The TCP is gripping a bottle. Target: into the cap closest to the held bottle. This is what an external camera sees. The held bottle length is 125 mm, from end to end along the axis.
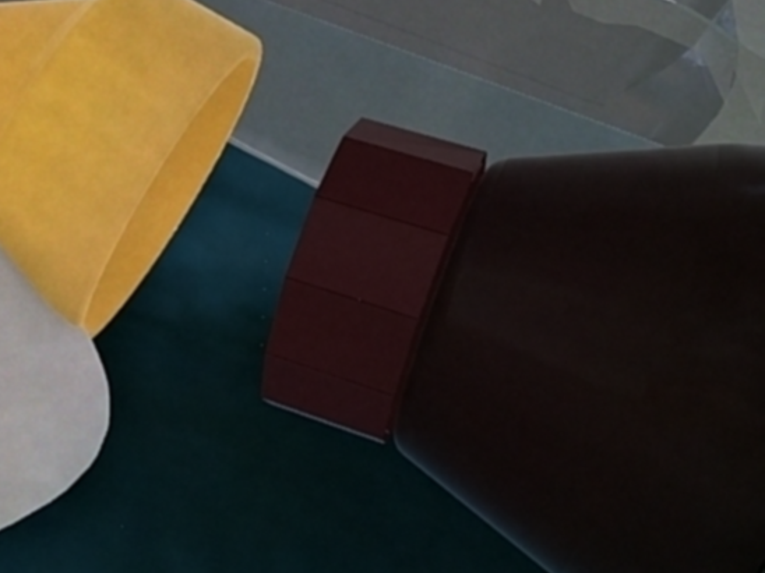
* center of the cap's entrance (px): (170, 198)
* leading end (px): (314, 264)
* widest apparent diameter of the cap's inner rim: 324 px
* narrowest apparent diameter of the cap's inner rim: 45 px
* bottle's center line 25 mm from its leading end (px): (516, 328)
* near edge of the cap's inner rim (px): (148, 187)
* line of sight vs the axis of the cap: 82.1 degrees
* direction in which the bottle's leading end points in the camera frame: [-0.90, -0.32, 0.31]
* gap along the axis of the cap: 18.7 mm
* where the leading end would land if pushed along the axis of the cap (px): (186, 187)
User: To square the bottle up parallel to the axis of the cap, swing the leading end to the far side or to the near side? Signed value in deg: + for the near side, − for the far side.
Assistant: 7.4
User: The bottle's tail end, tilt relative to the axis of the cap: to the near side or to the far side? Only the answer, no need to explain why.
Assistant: near side
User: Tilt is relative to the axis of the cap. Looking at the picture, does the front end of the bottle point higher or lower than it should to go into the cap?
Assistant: lower
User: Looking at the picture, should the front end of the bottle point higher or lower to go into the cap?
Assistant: higher
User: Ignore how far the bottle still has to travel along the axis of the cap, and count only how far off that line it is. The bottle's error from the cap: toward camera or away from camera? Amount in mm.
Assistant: Away from camera, 7.1 mm.
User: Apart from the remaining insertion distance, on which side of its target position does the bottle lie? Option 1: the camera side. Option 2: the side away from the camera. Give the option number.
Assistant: 2
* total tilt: 15.0 degrees
